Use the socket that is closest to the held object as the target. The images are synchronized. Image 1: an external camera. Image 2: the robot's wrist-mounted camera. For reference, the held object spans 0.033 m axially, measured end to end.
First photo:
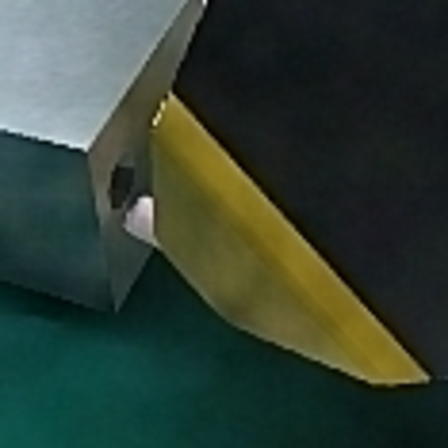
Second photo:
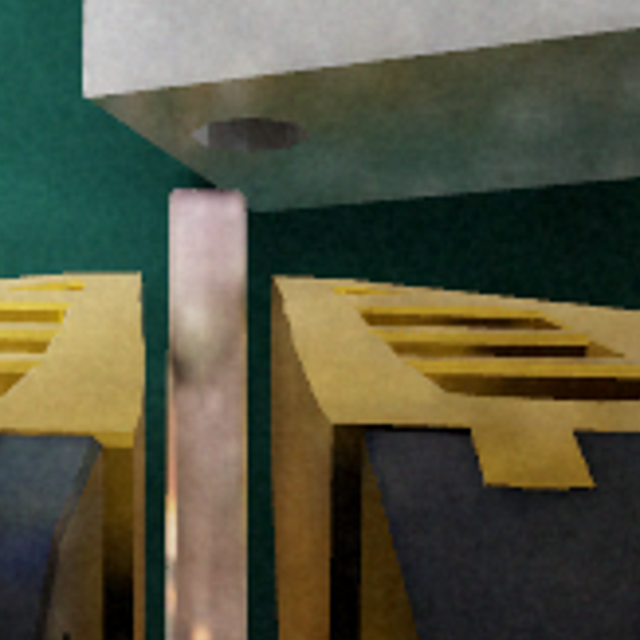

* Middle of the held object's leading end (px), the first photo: (133, 211)
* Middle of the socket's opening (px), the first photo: (122, 180)
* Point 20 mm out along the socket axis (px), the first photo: (262, 215)
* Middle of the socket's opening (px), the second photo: (250, 135)
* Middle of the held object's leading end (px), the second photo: (207, 190)
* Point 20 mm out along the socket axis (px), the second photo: (258, 425)
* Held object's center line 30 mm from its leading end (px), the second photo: (206, 633)
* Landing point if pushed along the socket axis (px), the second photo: (206, 145)
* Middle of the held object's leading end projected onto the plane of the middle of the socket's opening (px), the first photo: (111, 205)
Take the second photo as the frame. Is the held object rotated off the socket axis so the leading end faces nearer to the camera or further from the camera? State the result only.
Nearer
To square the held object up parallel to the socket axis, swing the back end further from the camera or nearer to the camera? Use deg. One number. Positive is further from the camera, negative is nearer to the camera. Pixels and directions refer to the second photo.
-15
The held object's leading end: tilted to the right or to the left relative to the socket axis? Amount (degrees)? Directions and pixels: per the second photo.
Right, 1 deg
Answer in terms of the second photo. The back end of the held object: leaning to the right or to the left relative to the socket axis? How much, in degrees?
Left, 1 deg
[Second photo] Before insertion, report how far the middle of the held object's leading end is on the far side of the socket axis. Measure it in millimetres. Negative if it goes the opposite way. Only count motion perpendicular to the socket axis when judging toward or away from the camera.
2
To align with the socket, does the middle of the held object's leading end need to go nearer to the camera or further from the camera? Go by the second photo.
Nearer
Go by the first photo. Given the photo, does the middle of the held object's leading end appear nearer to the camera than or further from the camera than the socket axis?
Nearer
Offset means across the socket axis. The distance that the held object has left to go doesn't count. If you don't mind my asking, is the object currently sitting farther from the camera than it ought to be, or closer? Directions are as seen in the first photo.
closer
